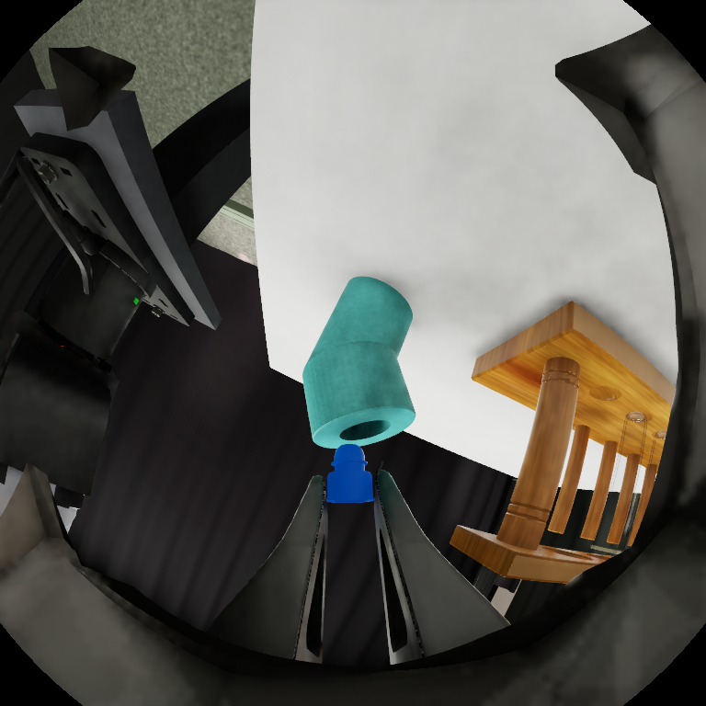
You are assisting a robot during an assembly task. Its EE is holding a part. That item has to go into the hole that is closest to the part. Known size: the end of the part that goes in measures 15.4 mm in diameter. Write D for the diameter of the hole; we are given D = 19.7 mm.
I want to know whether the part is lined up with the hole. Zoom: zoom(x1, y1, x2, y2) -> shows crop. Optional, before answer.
zoom(240, 390, 410, 560)
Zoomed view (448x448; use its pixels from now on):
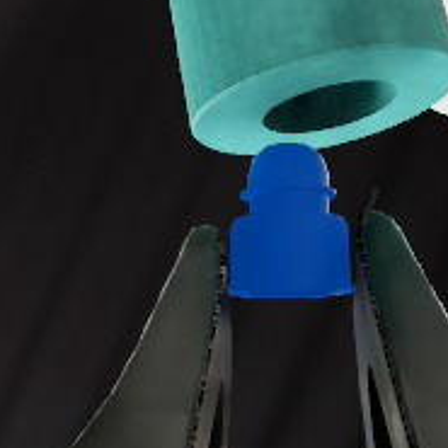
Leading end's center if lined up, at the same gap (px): [339, 142]
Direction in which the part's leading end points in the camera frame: [-0.02, -0.85, 0.53]
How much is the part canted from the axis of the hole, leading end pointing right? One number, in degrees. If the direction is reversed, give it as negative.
11
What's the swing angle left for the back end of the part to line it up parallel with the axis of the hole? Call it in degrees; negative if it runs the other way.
-11
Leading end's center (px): [287, 148]
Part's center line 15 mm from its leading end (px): [290, 256]
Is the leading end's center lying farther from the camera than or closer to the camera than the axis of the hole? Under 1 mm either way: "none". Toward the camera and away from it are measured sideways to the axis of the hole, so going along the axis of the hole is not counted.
Closer
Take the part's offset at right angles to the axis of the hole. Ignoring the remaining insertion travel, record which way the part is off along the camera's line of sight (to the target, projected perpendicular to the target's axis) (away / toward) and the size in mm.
Toward, 3.1 mm
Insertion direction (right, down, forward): [-0.21, -0.81, 0.54]
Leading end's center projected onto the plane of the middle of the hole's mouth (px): [279, 113]
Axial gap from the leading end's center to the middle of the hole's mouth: 5.2 mm
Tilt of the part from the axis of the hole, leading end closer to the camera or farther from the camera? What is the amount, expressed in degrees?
1° closer
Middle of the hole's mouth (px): [330, 108]
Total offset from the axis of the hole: 7.7 mm
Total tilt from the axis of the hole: 11°
